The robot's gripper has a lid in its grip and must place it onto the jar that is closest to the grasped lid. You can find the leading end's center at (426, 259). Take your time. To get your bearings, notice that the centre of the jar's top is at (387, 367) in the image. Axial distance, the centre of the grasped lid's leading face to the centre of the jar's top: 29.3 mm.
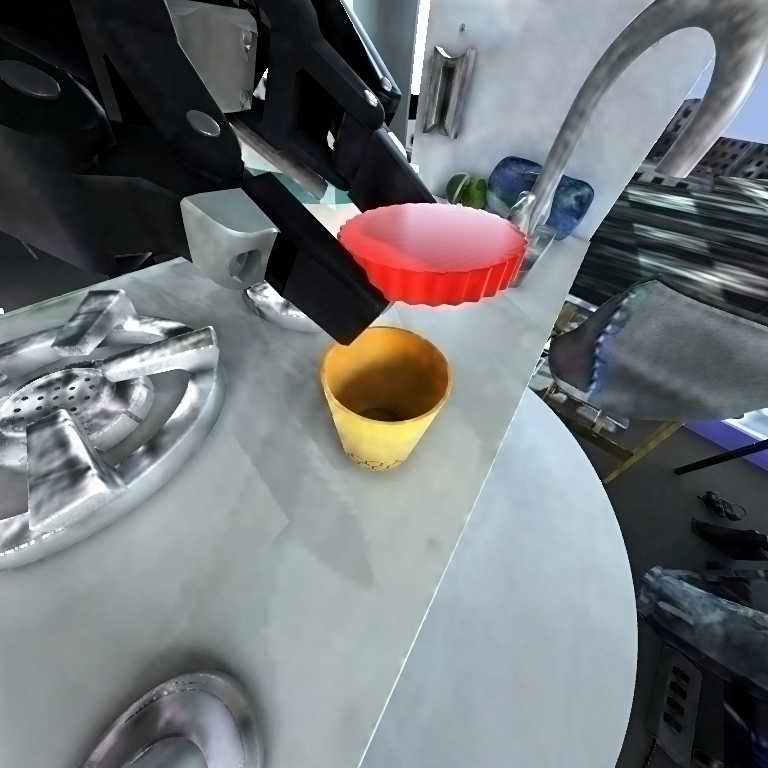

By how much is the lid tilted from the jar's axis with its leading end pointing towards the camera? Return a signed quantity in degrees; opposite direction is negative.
+0.8
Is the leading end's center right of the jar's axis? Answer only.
Yes
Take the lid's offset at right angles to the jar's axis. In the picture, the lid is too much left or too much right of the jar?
Too much right
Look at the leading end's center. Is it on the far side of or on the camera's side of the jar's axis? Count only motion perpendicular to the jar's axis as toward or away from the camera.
Far side
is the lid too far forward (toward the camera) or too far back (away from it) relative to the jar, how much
too far back, 18.3 mm
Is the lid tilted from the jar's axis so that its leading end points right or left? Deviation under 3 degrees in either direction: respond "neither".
Right
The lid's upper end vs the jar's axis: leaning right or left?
Left
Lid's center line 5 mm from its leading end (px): (428, 240)
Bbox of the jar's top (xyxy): [320, 325, 451, 426]
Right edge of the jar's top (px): (453, 378)
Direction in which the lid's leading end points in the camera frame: [0.01, 0.64, 0.77]
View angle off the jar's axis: 42.1 degrees
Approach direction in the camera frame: [-0.07, 0.61, 0.79]
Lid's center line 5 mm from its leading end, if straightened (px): (429, 240)
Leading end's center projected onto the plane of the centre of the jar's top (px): (410, 335)
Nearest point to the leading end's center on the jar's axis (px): (397, 288)
